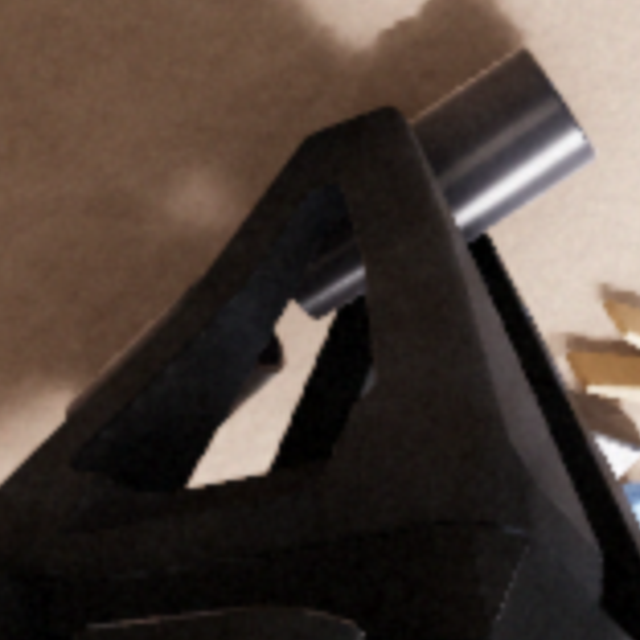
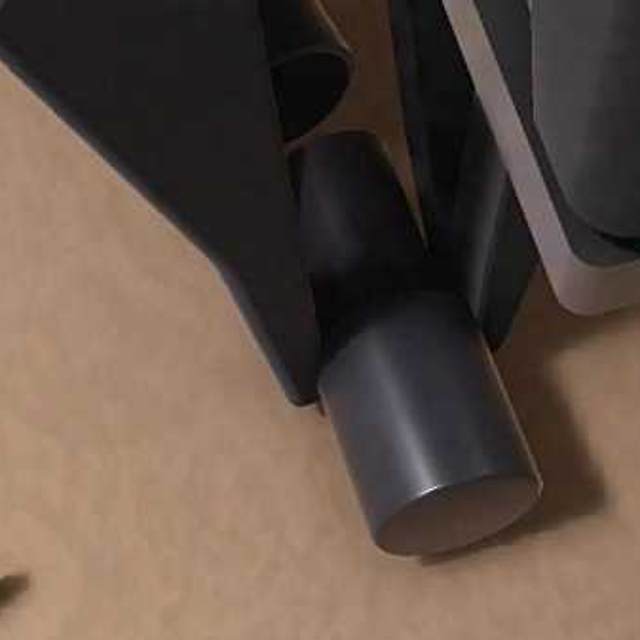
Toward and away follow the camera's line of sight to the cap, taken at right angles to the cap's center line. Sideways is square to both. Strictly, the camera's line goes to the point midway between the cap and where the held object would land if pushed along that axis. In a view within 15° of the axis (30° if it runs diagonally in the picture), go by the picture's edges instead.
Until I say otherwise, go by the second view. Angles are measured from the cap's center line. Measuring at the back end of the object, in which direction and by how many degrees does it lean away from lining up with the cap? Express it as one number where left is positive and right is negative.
+9°
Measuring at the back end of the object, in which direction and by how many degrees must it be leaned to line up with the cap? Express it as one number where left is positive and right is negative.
-9°
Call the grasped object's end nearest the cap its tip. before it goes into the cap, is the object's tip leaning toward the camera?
no
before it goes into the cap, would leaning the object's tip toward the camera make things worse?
no
